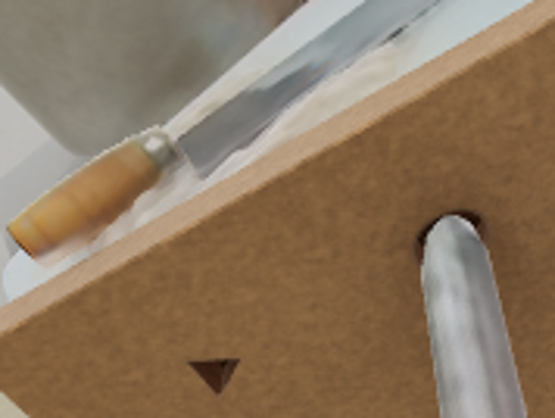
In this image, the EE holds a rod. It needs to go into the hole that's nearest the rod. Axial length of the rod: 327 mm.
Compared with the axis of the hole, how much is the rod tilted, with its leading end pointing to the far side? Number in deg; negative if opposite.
-10.2
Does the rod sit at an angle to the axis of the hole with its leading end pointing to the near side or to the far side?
near side
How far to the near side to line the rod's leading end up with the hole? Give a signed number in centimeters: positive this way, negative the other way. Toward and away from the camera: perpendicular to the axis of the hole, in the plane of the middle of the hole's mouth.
-1.0
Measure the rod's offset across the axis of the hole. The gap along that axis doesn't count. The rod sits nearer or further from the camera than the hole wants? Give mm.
Nearer, 10 mm.
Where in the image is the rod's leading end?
(447, 225)
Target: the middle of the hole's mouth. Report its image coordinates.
(452, 243)
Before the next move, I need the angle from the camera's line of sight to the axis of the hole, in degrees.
26.8
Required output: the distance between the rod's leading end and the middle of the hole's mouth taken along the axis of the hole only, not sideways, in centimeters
1.2
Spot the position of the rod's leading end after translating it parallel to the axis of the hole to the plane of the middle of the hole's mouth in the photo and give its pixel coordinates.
(442, 201)
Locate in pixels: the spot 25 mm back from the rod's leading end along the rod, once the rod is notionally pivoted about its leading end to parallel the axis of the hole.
(459, 282)
